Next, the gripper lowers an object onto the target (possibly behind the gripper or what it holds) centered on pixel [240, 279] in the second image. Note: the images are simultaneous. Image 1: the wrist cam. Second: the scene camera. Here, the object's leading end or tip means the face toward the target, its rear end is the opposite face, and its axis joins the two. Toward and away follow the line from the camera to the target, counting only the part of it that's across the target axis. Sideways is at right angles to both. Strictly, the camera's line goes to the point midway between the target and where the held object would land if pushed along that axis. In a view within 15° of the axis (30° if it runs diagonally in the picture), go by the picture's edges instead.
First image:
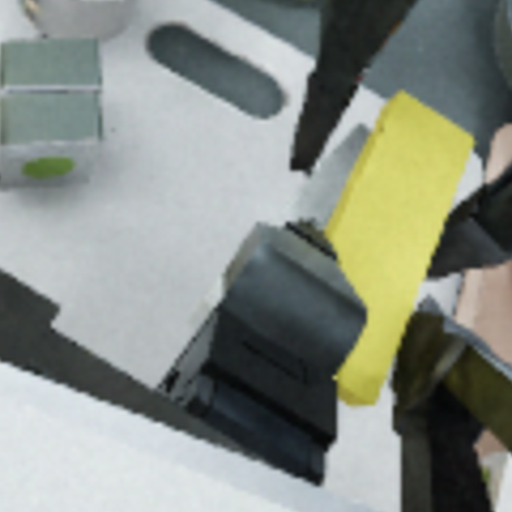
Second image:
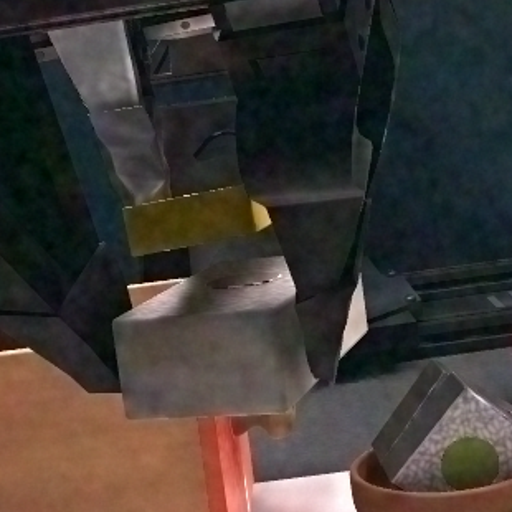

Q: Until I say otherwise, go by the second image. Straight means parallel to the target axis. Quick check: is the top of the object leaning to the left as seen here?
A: Yes.

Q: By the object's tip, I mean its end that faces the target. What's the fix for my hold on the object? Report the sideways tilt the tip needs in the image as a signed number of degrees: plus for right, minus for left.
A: -3.0°

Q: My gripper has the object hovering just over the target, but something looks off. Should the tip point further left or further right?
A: Further left.

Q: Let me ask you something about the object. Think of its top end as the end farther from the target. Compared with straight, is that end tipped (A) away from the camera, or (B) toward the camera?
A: A

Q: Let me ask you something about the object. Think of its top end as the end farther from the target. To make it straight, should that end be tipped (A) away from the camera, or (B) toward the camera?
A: B

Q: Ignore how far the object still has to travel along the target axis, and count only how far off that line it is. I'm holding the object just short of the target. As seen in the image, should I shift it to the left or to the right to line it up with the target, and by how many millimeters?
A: To the right, 3.6 mm

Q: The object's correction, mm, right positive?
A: 3.6 mm

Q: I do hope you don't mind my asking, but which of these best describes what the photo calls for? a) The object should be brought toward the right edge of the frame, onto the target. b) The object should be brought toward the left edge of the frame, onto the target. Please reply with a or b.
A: a
